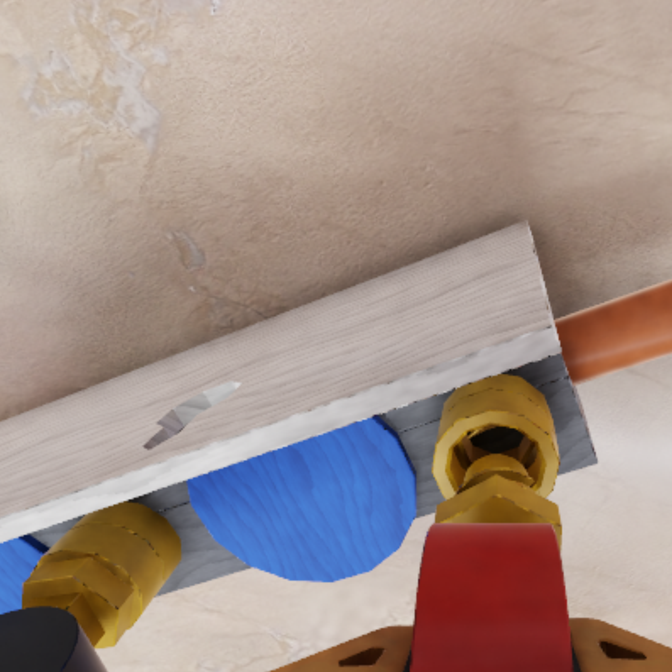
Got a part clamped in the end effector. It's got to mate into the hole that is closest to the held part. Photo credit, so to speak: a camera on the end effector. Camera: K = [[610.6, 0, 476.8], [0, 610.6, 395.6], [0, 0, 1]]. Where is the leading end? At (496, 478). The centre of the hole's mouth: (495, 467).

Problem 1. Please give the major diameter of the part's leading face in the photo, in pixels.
62 px
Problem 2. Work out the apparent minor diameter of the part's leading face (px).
53 px
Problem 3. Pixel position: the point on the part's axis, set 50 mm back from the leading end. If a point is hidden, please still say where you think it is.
(498, 640)
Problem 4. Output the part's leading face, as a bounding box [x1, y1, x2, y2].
[465, 451, 527, 504]
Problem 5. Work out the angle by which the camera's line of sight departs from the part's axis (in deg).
30.7°
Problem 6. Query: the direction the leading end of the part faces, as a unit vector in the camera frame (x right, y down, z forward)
[0.02, -0.39, 0.92]
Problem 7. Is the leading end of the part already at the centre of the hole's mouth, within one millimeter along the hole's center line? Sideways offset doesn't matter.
Yes
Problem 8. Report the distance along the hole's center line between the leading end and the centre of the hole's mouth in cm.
0.02 cm
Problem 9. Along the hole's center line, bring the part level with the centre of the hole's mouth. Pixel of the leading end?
(496, 478)
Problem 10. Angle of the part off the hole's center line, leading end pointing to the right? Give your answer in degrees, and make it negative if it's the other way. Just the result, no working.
-0.9
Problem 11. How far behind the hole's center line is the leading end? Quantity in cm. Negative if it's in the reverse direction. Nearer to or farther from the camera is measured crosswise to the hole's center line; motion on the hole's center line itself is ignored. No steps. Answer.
0.28
